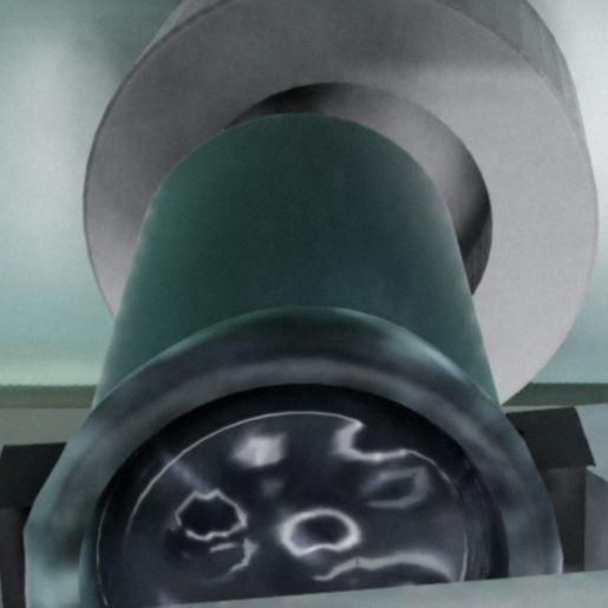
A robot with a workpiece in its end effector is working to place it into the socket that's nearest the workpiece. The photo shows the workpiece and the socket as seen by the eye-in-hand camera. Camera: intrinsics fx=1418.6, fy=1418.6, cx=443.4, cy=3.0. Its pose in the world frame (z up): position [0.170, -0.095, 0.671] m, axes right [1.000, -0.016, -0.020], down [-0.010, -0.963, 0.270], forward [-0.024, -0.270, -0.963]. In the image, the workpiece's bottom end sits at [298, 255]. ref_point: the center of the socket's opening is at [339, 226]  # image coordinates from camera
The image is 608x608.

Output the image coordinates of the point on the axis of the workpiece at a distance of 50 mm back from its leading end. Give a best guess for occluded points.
[297, 390]
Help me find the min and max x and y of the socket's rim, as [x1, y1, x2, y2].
[187, 83, 491, 362]
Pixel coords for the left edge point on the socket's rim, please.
[190, 191]
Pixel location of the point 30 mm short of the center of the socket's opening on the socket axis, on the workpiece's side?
[325, 295]
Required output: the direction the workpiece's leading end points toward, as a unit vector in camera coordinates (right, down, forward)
[-0.10, -0.25, 0.96]
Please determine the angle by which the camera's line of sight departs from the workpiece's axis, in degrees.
24 degrees
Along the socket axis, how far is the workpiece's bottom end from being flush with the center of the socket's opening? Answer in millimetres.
22 mm
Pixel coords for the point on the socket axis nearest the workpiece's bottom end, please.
[329, 274]
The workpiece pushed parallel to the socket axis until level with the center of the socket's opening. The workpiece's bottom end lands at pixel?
[311, 209]
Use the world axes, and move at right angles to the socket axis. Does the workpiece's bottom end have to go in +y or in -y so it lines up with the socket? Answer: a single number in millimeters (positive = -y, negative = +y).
4
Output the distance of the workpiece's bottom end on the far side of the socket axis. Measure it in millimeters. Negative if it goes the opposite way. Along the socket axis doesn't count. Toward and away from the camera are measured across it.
-2
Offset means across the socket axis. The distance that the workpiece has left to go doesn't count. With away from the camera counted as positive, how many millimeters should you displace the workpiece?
2 mm
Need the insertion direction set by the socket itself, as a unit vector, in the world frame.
[0.00, 0.00, -1.00]
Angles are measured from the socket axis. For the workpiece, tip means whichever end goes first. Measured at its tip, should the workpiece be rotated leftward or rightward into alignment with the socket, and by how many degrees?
Rightward, 6°
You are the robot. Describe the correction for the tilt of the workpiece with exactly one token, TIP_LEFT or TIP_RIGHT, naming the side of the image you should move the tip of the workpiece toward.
TIP_RIGHT
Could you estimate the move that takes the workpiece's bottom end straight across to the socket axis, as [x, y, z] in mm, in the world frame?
[5.8, -3.9, 0.0]
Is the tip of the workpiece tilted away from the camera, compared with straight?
Yes
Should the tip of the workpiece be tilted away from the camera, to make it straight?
No
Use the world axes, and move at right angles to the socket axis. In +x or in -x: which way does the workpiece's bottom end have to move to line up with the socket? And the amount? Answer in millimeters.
+x, 6 mm
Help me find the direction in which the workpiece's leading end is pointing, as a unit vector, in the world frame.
[-0.12, -0.02, -0.99]
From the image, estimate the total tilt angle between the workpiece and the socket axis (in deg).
7 degrees
